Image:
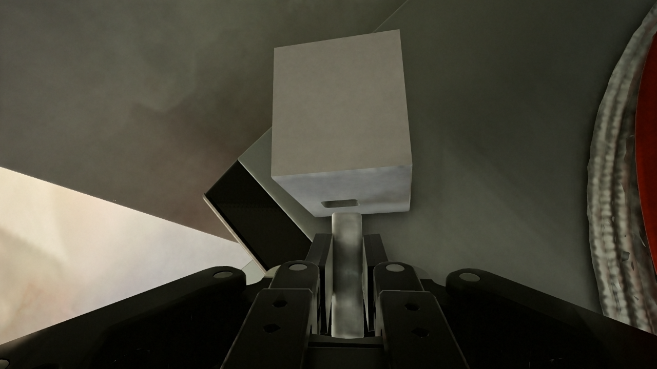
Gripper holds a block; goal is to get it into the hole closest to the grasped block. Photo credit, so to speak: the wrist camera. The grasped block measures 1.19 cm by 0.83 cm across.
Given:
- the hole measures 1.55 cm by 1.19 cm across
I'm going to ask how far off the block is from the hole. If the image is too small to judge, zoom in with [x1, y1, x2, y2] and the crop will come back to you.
[270, 160, 430, 320]
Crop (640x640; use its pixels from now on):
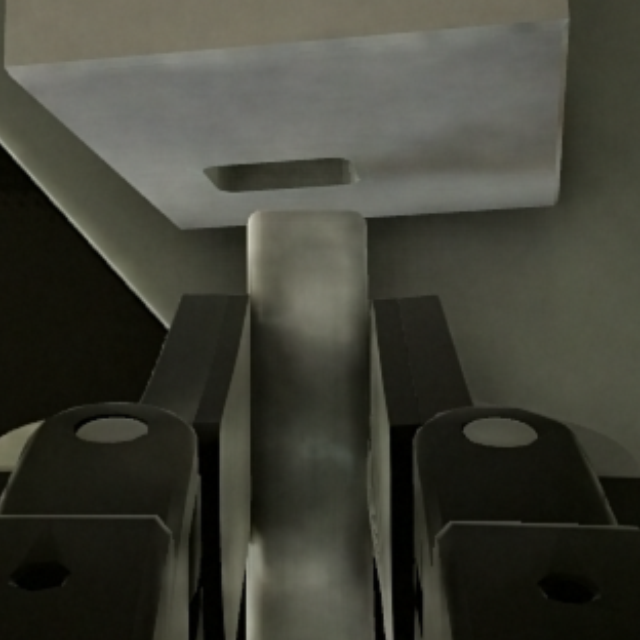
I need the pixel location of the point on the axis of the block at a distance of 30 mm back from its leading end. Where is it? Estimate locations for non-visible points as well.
(308, 519)
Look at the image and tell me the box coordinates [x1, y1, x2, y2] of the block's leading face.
[247, 206, 367, 224]
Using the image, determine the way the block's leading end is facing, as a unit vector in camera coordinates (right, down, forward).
[0.01, -0.96, 0.29]
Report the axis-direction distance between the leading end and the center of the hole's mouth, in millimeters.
5.1 mm
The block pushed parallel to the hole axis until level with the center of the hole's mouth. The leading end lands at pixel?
(304, 167)
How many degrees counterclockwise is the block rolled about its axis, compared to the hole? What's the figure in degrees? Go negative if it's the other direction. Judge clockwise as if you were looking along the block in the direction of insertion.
-10
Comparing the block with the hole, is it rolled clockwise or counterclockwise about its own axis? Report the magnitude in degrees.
Clockwise, 10 degrees
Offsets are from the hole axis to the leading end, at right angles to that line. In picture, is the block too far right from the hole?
Yes
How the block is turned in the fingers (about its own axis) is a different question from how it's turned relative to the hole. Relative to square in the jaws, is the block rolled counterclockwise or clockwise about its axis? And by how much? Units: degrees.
Clockwise, 2 degrees
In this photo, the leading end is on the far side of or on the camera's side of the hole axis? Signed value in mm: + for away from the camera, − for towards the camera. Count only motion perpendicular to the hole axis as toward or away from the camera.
-3.2
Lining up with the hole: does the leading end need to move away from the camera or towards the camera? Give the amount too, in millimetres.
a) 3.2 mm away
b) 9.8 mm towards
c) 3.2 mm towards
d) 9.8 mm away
a
